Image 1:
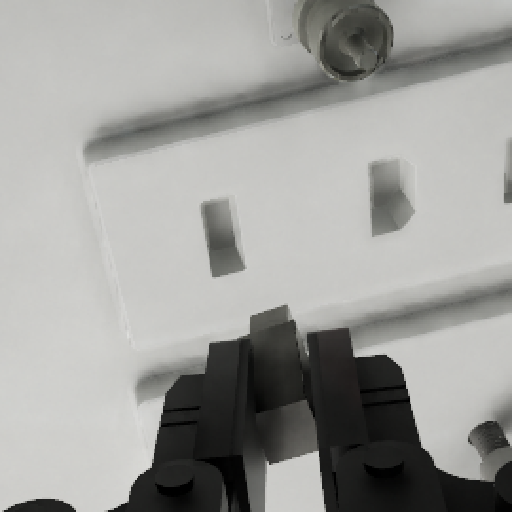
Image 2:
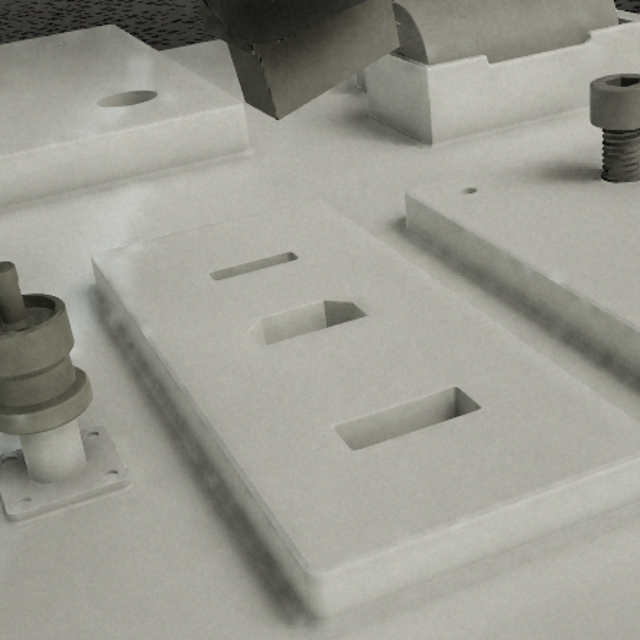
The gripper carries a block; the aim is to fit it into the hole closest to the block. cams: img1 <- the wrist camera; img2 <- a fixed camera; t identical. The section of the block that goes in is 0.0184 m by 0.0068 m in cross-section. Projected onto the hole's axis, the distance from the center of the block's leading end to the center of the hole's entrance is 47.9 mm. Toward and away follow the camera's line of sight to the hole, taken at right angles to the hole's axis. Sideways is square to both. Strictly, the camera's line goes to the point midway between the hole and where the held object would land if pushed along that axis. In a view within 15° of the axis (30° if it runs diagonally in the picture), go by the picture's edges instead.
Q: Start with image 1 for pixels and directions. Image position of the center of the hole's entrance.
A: [223, 237]
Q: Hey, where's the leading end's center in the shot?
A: [286, 353]
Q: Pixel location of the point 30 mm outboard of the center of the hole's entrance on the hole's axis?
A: [255, 320]
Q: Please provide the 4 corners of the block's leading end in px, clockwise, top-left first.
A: [250, 315], [287, 303], [321, 390], [284, 401]
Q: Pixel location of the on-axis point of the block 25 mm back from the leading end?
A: [287, 430]
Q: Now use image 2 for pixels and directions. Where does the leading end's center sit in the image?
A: [323, 73]
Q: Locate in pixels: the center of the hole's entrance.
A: [406, 416]
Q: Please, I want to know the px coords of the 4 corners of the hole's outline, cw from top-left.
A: [330, 425], [455, 385], [482, 407], [353, 450]
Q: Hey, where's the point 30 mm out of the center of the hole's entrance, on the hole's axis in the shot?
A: [386, 210]
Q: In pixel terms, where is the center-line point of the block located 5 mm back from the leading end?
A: [313, 35]
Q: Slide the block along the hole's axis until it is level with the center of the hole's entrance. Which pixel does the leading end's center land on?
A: [363, 422]
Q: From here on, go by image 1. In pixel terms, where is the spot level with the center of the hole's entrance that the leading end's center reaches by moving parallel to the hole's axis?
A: [229, 213]
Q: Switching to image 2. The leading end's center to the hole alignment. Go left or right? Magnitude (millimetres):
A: Right, 5.9 mm
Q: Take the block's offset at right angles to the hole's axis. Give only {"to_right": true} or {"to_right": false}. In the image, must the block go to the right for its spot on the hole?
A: {"to_right": true}
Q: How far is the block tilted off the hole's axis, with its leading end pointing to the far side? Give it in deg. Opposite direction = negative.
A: 16
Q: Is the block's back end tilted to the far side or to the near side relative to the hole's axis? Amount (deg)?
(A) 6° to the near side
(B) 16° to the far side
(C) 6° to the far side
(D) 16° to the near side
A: D
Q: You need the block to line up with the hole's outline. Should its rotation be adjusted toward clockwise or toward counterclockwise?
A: It should be adjusted toward clockwise.
